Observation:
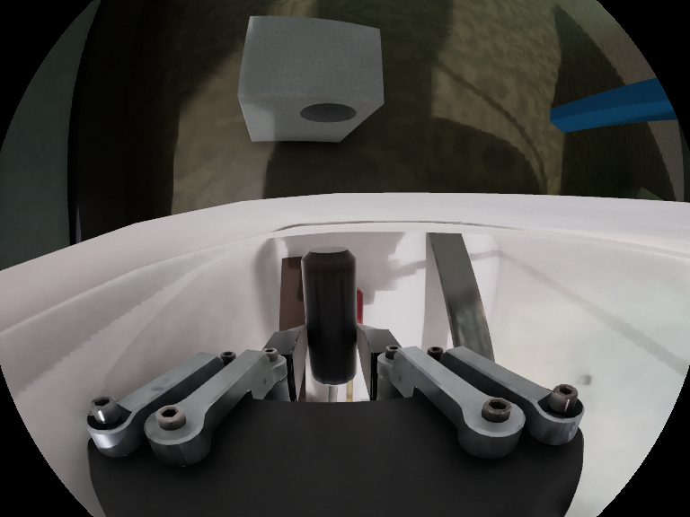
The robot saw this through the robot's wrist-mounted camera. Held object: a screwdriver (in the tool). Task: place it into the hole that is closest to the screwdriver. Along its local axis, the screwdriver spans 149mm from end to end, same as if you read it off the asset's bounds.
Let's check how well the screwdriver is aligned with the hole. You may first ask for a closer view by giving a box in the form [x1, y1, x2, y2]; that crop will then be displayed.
[160, 50, 560, 450]
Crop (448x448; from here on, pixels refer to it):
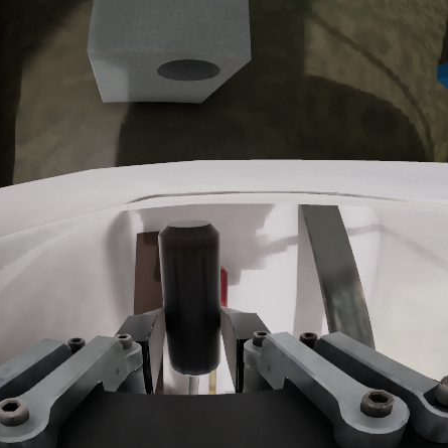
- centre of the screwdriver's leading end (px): [189, 222]
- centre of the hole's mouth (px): [188, 71]
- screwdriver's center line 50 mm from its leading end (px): [191, 323]
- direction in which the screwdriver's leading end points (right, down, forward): [-0.01, -0.98, -0.20]
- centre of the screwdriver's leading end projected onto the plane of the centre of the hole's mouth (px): [189, 69]

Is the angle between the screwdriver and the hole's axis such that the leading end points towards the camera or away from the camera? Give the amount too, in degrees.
away, 1°
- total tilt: 1°
